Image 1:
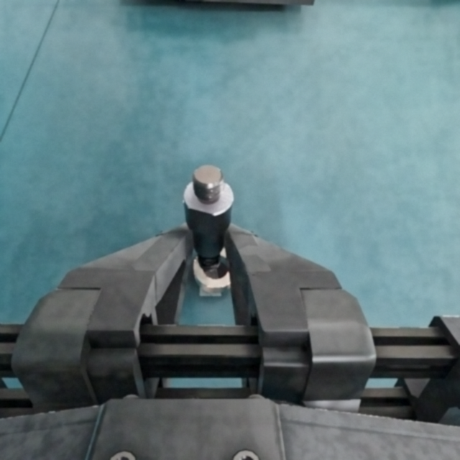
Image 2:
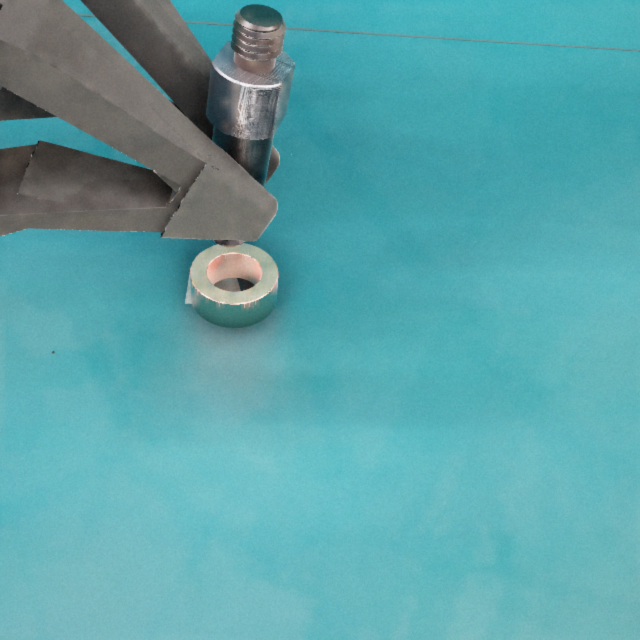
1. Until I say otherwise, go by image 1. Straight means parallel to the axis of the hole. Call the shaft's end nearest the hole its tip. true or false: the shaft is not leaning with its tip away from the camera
true

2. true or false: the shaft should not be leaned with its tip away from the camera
false

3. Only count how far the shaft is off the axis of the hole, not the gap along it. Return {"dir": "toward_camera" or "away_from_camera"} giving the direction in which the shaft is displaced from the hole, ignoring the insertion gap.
{"dir": "toward_camera"}

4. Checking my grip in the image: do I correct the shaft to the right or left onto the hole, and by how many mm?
Right, 3.6 mm

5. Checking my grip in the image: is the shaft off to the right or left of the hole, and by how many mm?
Left, 3.6 mm

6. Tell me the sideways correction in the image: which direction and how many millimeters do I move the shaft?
Right, 3.6 mm
